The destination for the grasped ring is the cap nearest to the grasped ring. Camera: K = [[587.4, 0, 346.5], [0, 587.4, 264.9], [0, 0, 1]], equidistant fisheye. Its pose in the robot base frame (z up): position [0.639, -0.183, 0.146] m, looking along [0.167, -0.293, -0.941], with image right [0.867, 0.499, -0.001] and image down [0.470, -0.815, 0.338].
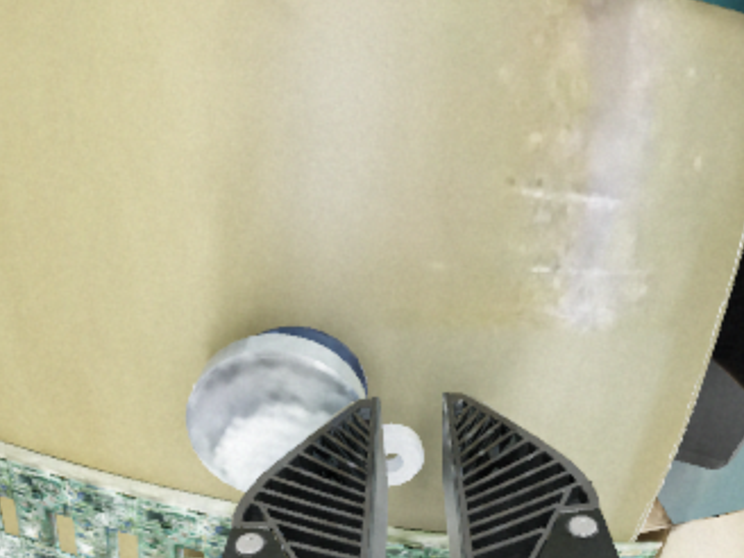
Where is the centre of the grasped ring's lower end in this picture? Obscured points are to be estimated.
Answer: (388, 450)

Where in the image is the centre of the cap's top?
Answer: (275, 433)

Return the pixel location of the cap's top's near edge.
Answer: (274, 352)

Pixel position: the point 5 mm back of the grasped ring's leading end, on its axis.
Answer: (391, 463)

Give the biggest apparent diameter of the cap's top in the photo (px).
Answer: 186 px

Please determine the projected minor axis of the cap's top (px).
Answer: 147 px

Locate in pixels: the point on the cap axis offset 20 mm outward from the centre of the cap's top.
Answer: (266, 486)

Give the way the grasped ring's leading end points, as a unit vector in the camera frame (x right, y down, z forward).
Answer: [-0.06, -0.33, 0.94]

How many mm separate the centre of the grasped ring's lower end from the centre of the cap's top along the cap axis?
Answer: 4.7 mm

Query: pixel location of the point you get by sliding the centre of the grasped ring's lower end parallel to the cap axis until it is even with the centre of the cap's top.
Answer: (387, 439)

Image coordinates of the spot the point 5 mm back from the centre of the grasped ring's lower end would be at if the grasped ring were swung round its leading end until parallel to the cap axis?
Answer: (389, 463)

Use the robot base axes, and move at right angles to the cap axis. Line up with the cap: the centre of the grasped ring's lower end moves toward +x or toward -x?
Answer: -x

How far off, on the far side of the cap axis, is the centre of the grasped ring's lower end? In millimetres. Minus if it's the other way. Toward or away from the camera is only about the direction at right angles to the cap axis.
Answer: 0.2

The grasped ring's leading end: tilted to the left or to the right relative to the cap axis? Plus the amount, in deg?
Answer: left, 3°

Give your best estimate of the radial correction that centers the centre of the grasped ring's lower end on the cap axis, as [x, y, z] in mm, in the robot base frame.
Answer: [-24.7, -12.5, 0.0]

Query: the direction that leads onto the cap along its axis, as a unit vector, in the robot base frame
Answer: [0.00, 0.00, -1.00]

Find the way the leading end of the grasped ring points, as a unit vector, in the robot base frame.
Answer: [-0.05, -0.04, -1.00]
